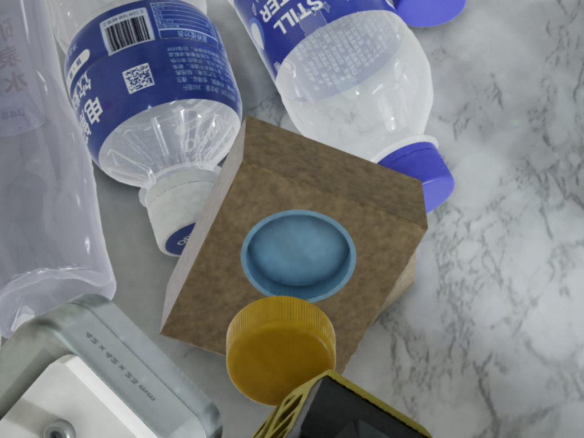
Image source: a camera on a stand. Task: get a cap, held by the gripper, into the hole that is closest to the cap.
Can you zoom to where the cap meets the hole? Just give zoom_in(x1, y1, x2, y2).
zoom_in(160, 128, 470, 438)
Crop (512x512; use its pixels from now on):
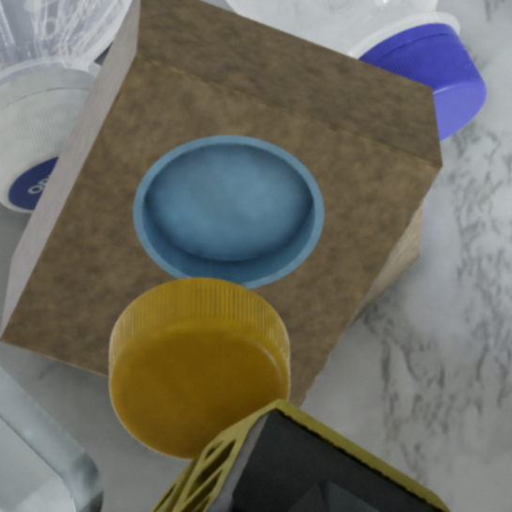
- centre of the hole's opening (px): [228, 214]
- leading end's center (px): [199, 350]
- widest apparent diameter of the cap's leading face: 180 px
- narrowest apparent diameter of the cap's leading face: 145 px
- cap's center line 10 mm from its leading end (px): [199, 387]
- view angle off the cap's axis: 36.2°
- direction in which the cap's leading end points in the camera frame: [-0.01, -0.51, 0.86]
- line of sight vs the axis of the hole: 35.6°
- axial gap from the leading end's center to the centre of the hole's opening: 47.6 mm
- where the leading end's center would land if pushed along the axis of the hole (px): [204, 189]

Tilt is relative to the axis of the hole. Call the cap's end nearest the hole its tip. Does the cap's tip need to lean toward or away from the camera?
It needs to lean toward the camera.

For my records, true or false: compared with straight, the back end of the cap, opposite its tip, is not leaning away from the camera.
True

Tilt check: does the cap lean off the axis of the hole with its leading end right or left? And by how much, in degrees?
left, 1.3°

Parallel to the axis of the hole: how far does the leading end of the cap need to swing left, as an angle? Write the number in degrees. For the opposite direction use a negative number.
-1.3

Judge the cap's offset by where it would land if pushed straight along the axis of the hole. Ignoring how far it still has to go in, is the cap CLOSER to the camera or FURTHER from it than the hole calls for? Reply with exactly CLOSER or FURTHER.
CLOSER

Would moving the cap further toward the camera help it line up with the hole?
No
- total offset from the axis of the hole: 7.4 mm
